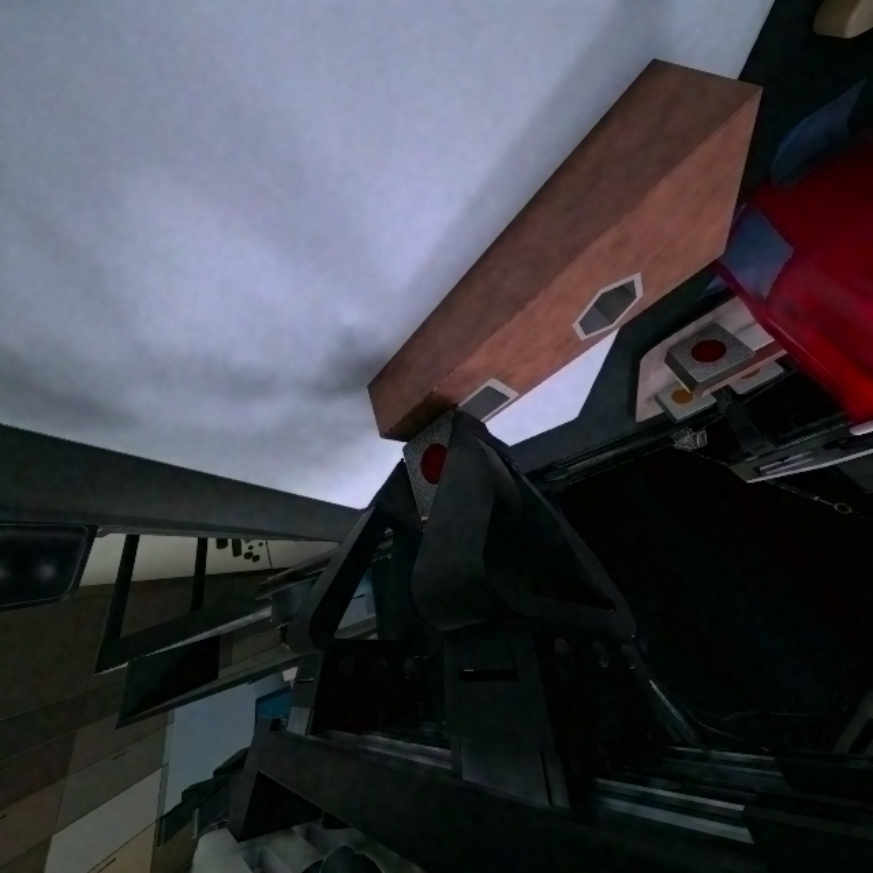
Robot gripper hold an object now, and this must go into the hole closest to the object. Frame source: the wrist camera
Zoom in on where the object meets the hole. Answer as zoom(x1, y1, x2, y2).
zoom(320, 300, 560, 540)
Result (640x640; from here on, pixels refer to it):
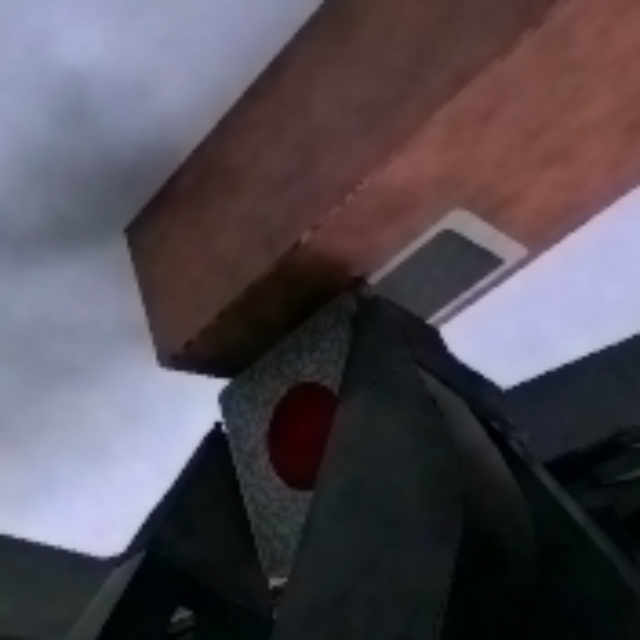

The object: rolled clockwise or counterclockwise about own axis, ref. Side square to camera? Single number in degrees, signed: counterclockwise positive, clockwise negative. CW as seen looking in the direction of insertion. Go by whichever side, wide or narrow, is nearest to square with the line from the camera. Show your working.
Across its leading end, its midline runs from x=249, y=397 to x=381, y=296
Square to the camera, that would run from x=222, y=385 to x=399, y=315
So it's rolled about 33° counterclockwise
So: 33

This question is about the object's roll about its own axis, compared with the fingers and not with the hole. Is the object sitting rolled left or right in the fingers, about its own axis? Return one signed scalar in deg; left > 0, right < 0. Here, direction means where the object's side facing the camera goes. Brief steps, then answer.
Across its leading end, its midline runs from x=249, y=397 to x=381, y=296
Square in the fingers, that would run from x=253, y=397 to x=378, y=295
So it's rolled about 3° right
So: -3
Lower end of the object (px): x=311, y=350
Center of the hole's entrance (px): x=398, y=306
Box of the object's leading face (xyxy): [212, 284, 411, 401]
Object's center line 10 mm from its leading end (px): x=328, y=395
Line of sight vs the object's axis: 64 deg
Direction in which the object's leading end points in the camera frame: [-0.33, -0.84, 0.42]
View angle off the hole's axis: 62 deg
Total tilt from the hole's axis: 2 deg
